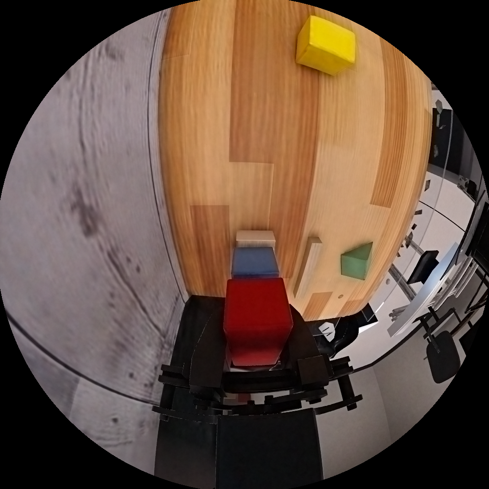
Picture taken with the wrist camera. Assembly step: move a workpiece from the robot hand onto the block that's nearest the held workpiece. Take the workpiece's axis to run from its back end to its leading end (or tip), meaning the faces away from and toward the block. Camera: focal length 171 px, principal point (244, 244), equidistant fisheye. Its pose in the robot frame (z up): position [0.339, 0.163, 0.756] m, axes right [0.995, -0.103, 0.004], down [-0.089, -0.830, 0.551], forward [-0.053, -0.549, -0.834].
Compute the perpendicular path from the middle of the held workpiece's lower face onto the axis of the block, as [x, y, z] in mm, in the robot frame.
[-0.2, -3.7, 0.0]
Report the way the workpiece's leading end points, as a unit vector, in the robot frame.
[0.00, 0.01, -1.00]
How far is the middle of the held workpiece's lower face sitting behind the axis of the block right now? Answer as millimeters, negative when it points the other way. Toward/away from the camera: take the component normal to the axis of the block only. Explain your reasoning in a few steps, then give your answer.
Leading end at (254, 309), block at (253, 303)
Gap along the axis ≈ 8.2 mm
Pushed straight on, it lands at (253, 299)
Its miss has a component of 3.2 px toward the viewer
Scale that way ≈ 0.86 px/mm
Offset = 3.2 / 0.86 = 3.7 mm
Answer: -3.7
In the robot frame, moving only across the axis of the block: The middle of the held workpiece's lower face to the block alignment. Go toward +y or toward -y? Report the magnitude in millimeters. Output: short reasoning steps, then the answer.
Move to the right ≈ 0.0 mm, along [1.00, -0.03, 0.00]
Move away from the viewer ≈ 3.8 mm, along [-0.03, -1.00, 0.00]
y: 0.0 × -0.03 + 3.8 × -1.0 = -3.8 mm
Answer: -y, 3.8 mm
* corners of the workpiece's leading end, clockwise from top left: (226, 277), (283, 276), (272, 329), (234, 330)
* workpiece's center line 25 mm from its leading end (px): (256, 344)
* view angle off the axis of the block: 53°
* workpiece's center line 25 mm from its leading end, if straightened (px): (255, 344)
